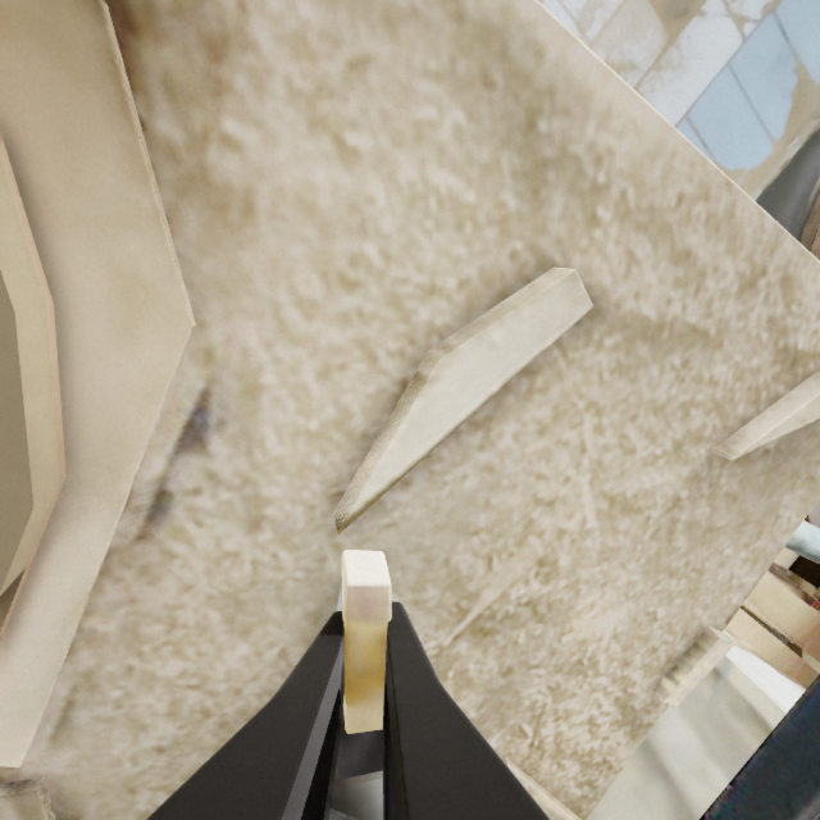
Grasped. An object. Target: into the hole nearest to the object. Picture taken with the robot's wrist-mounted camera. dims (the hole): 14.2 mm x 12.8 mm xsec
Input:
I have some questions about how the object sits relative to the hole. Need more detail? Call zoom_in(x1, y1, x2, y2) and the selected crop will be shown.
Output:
zoom_in(260, 530, 550, 820)
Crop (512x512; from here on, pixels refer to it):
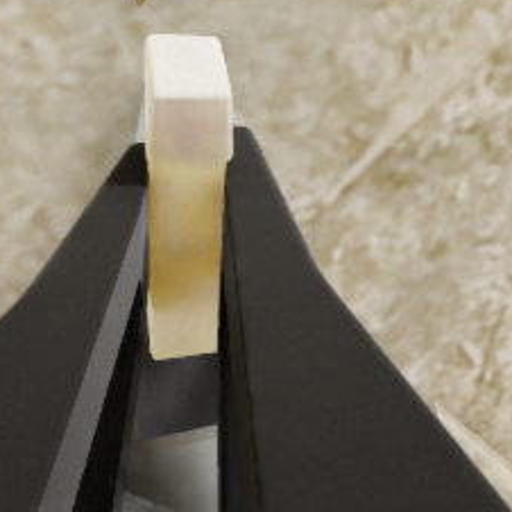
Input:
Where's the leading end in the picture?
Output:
[188, 322]
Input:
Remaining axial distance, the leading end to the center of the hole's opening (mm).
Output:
5 mm
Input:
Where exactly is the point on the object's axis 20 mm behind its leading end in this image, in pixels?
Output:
[188, 222]
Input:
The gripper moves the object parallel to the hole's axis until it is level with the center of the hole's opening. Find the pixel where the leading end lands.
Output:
[188, 349]
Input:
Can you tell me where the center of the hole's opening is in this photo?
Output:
[186, 379]
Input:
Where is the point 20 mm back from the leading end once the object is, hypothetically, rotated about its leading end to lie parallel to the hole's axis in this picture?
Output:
[189, 208]
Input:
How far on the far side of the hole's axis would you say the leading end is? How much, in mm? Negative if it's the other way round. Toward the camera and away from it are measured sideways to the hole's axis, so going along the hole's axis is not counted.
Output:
4
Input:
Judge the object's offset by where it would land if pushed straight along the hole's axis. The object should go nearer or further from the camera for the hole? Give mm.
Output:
Nearer, 4 mm.
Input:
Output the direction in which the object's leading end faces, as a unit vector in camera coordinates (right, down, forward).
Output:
[-0.04, 0.91, 0.42]
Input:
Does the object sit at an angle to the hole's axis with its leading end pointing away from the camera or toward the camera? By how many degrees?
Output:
6 degrees away
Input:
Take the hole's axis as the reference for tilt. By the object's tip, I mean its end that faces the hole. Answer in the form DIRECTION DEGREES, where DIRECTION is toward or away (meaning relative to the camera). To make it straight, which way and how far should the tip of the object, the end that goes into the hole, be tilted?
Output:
toward 6
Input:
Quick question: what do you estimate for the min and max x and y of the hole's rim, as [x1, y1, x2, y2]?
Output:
[130, 324, 247, 442]
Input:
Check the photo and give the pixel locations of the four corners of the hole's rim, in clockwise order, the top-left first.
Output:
[130, 343], [229, 324], [247, 418], [136, 442]
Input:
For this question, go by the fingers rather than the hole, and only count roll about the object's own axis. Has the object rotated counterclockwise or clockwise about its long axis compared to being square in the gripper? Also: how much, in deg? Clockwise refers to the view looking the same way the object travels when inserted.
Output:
9 degrees counterclockwise
